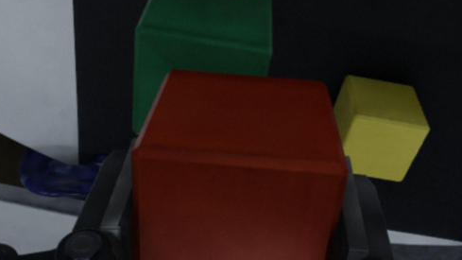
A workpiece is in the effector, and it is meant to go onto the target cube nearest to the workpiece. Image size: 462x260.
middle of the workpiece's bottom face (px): [241, 142]
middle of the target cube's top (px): [196, 96]
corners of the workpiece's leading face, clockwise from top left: [168, 67], [326, 80], [304, 208], [167, 196]
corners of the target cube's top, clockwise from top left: [135, 29], [271, 51], [248, 152], [132, 135]
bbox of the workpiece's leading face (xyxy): [167, 67, 326, 208]
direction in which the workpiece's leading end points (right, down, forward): [0.06, -0.47, 0.88]
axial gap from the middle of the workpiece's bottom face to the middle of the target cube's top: 28.5 mm
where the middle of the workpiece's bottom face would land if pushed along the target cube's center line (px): [244, 94]
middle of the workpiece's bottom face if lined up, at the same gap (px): [186, 144]
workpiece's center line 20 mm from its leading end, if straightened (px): [237, 184]
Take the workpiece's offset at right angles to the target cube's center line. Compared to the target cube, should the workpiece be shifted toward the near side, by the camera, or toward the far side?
Toward the far side, 4.0 mm.
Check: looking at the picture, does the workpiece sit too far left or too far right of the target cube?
Too far right
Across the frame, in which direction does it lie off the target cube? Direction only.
right
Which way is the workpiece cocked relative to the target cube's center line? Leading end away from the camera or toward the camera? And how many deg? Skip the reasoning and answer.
9° away
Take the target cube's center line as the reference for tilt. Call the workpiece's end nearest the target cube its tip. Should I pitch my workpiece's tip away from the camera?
No.
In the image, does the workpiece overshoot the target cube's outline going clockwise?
No.
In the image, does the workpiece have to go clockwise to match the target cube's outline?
Yes.
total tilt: 9°
